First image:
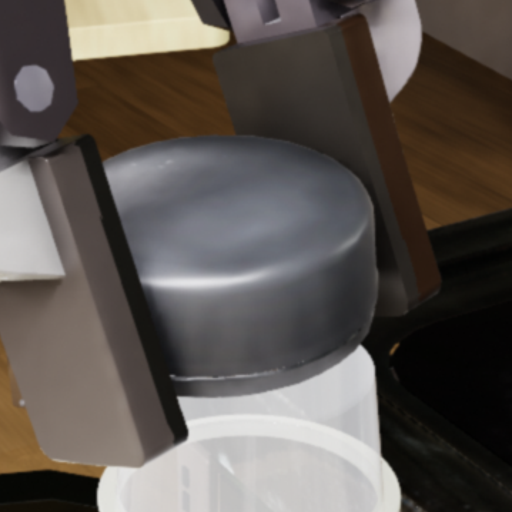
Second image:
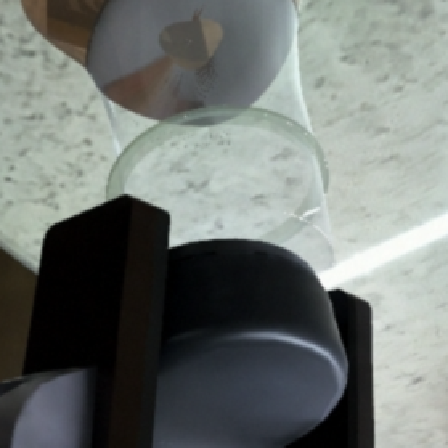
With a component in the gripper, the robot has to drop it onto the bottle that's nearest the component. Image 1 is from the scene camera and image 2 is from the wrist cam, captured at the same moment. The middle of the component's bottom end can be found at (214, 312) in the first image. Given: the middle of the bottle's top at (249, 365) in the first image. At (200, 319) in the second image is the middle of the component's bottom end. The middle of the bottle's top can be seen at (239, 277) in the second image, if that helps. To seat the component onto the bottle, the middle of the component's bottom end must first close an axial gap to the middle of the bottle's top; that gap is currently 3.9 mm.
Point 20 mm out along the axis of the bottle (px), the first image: (249, 216)
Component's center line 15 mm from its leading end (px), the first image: (212, 206)
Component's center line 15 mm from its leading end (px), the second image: (222, 403)
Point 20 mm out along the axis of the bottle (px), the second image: (263, 390)
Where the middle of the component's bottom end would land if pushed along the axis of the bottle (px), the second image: (197, 299)
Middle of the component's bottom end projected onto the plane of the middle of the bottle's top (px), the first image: (214, 339)
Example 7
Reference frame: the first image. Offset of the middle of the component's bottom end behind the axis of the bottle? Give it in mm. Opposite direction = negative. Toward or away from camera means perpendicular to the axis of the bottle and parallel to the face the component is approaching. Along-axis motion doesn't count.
7.0
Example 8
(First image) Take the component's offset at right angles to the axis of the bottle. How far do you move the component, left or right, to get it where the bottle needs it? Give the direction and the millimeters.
4.3 mm right
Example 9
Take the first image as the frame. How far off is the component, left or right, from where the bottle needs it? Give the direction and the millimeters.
4.3 mm left
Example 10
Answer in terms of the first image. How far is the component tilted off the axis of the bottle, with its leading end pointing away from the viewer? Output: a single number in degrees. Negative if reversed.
4
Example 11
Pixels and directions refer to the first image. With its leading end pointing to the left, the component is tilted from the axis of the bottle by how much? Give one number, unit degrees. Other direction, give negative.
-1
